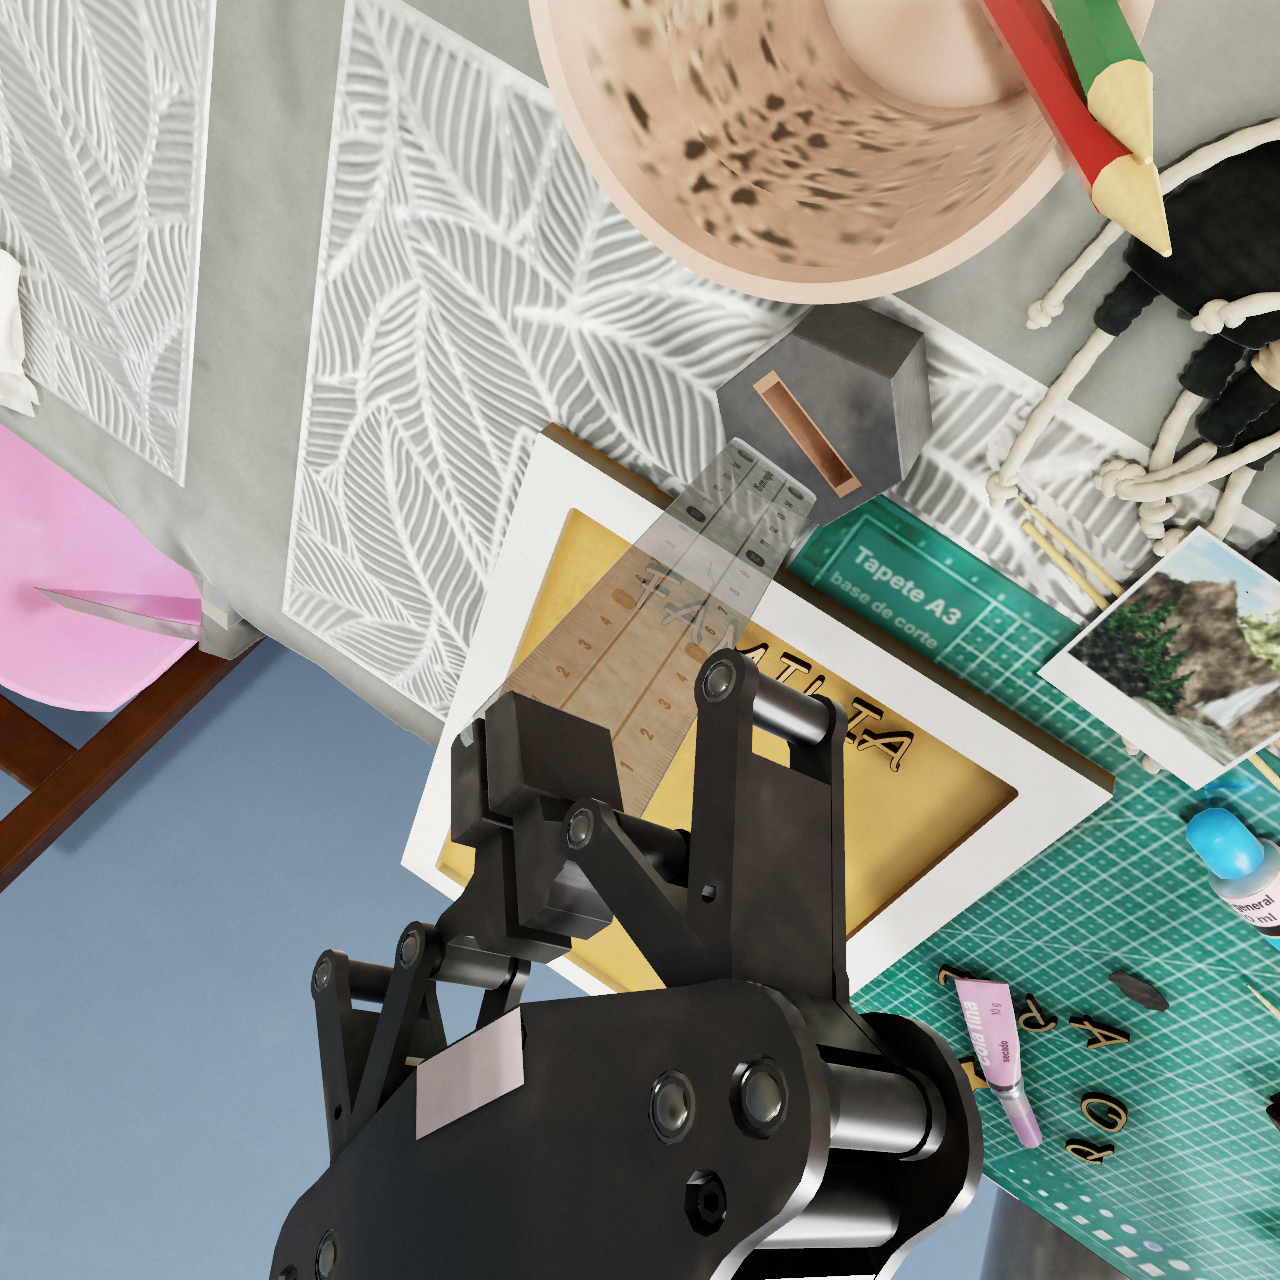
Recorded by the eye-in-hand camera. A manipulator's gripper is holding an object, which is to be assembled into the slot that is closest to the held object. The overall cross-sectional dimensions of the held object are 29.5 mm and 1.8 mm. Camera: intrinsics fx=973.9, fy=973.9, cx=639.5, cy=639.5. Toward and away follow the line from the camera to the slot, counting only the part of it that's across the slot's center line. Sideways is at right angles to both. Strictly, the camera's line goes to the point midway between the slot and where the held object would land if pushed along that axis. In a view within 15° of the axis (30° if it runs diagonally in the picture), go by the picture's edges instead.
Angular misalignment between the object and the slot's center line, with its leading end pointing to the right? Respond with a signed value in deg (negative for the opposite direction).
-1
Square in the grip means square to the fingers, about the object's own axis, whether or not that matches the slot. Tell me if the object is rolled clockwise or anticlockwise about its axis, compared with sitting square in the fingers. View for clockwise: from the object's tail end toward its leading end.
anticlockwise
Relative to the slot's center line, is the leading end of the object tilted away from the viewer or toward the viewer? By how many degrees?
13° away
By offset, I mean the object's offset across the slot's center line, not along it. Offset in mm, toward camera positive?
-12 mm
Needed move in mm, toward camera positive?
12 mm
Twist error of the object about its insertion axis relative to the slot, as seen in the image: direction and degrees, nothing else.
counterclockwise 17°
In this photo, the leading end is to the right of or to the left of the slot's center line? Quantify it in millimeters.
2 mm left
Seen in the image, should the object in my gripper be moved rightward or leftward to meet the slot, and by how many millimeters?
Rightward, 2 mm
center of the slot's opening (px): (807, 435)
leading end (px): (775, 468)
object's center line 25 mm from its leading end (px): (755, 494)
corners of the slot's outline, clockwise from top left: (761, 393), (778, 380), (853, 477), (835, 488)
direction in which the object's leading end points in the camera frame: [0.32, -0.43, 0.84]
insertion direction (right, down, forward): [0.44, -0.57, 0.69]
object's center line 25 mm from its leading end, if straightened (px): (743, 509)
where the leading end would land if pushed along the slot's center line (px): (780, 460)
